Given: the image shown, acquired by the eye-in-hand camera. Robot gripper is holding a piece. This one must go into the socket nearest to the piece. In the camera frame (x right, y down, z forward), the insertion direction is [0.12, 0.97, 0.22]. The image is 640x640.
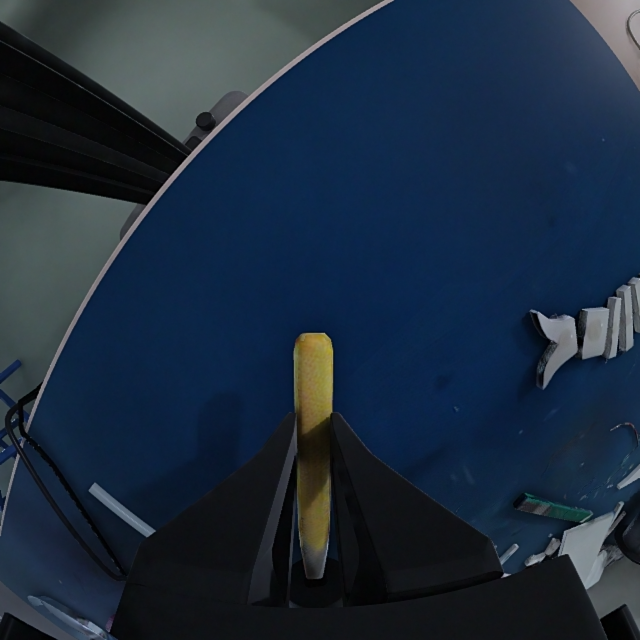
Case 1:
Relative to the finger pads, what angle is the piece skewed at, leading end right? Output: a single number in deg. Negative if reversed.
0
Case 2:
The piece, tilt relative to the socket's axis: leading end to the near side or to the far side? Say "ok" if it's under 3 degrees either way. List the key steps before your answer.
If it were straight, the piece would be seen about 32° from end-on
It's seen about 38° from end-on
Its back end leans 38 - 32 = 6° to the far side, so its leading end points to the near side
So: near side
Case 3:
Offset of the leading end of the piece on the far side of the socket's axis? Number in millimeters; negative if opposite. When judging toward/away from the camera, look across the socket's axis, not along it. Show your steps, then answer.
Leading end at (314, 576), socket at (315, 580)
Gap along the axis ≈ 5.8 mm
Pushed straight in, it lands at (316, 581)
Its miss has a component of 0.9 px to the near side
Scale that way ≈ 1.58 px/mm
Offset = 0.9 / 1.58 = 0.6 mm
So: -0.6
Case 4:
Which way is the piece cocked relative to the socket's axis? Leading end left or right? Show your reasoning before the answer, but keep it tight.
Leading end at (314, 576)
50 mm back along its center line: (313, 501)
If it were straight, that would be at (297, 511)
The difference has a component of 18.6 px right
At about 2.56 px/mm, that's 18.6 / 2.56 = 7.3 mm
Its back end leans asin(7.3 / 50) = 8° that way, so its leading end points left
So: left
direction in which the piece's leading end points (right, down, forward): [0.00, 0.99, 0.11]
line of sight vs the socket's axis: 32 degrees
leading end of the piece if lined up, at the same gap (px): (314, 575)
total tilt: 10 degrees
